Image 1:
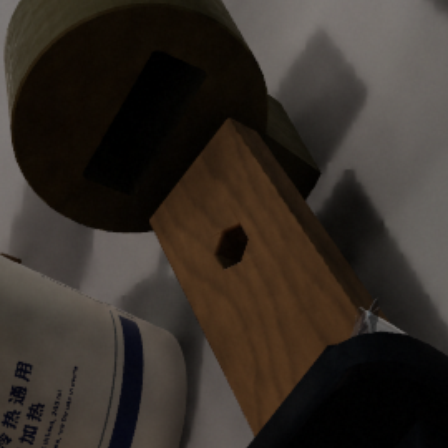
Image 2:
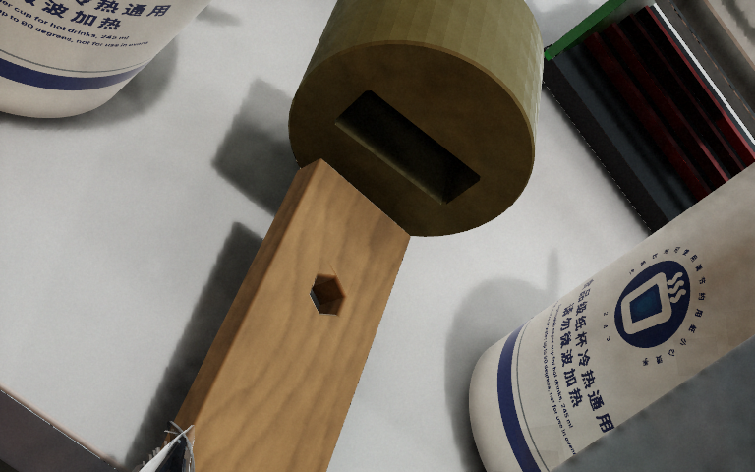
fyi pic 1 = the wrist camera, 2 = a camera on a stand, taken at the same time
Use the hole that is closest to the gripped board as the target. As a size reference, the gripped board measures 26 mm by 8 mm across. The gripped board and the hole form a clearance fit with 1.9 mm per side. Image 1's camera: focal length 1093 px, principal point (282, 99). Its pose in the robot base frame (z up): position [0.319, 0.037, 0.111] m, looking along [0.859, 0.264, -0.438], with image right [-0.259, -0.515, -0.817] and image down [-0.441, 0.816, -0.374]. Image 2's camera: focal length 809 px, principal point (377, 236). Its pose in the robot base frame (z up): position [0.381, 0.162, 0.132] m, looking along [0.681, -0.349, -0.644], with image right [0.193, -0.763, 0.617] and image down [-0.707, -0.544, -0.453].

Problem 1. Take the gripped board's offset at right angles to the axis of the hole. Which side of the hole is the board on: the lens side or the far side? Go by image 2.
the far side

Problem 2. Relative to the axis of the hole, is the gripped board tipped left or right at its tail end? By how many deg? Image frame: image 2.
left, 5 deg

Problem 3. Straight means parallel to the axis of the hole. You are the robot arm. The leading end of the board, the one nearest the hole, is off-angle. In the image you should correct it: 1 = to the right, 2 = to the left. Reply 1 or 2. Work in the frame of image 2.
2

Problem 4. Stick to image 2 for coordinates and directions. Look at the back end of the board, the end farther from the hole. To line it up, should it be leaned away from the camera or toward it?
Toward it

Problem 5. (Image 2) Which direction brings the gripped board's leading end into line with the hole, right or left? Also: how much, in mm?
right, 7 mm

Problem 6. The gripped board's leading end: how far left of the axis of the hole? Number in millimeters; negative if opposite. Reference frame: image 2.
7

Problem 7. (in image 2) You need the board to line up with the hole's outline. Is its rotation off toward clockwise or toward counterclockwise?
It's off toward clockwise.

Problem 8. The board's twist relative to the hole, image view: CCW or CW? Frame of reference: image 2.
CW
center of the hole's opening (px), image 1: (144, 125)
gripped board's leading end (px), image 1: (202, 175)
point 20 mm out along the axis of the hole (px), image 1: (161, 177)
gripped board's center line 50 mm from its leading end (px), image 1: (308, 356)
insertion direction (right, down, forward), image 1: [-0.26, -0.44, 0.86]
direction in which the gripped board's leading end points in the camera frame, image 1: [-0.38, -0.51, 0.77]
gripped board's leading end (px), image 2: (356, 203)
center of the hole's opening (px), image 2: (408, 150)
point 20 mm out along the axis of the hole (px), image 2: (389, 220)
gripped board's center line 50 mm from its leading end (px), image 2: (261, 427)
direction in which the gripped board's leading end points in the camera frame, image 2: [0.30, -0.77, 0.57]
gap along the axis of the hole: 8 mm
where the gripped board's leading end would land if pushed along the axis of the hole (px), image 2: (364, 176)
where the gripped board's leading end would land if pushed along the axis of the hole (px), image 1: (194, 154)
